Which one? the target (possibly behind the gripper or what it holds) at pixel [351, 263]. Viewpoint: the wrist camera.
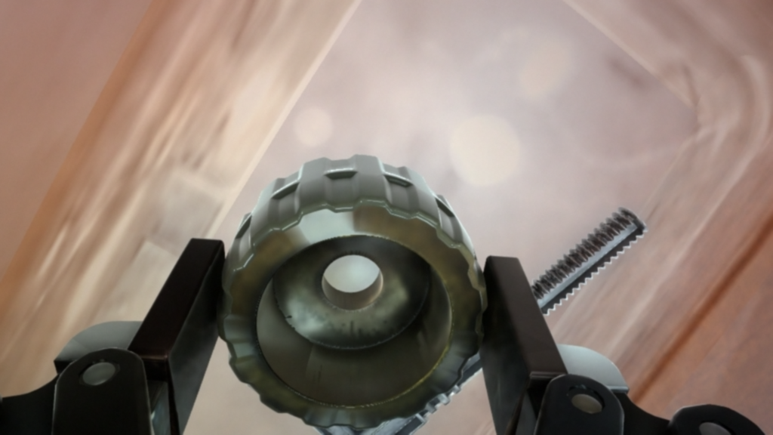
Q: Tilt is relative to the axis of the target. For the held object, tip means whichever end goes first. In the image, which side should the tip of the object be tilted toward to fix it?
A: Right

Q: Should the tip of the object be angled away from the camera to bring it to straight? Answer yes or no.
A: yes

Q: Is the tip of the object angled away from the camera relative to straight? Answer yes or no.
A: no
